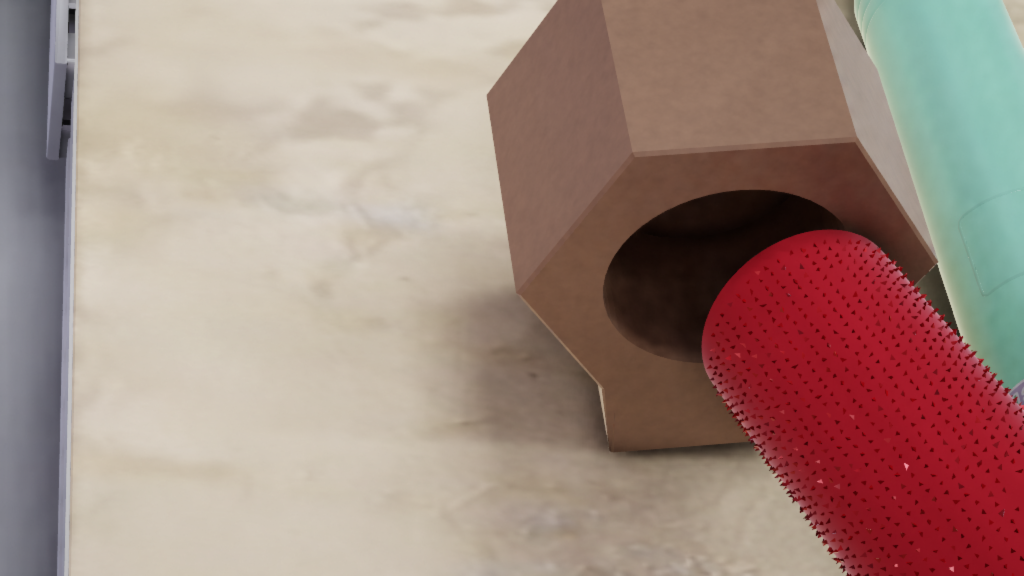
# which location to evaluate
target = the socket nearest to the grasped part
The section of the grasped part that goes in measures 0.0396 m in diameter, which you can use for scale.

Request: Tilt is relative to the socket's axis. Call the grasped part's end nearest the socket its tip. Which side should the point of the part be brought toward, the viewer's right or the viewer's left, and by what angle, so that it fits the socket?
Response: The viewer's right, 16.4°

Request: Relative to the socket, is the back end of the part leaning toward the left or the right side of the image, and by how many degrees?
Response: Toward the right side, 16.4 degrees

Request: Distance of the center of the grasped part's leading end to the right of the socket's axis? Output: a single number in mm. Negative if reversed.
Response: 10

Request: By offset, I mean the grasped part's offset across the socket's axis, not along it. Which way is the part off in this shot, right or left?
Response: It's off to the right.

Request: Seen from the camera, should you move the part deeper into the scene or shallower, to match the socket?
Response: Shallower

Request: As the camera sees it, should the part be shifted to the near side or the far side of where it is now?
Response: the near side

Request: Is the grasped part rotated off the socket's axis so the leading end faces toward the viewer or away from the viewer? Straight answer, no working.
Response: away

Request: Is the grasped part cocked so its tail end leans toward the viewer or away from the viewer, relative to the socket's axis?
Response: toward

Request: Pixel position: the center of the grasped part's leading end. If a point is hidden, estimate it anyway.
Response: [797, 317]

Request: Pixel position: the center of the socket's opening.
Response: [729, 279]

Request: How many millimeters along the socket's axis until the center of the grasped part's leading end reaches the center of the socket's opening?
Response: 6 mm

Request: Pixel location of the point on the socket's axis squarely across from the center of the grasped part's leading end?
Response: [735, 305]

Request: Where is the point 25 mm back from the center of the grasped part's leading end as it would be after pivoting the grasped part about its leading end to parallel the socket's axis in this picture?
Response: [825, 428]

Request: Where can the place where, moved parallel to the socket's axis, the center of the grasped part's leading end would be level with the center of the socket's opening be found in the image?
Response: [790, 292]
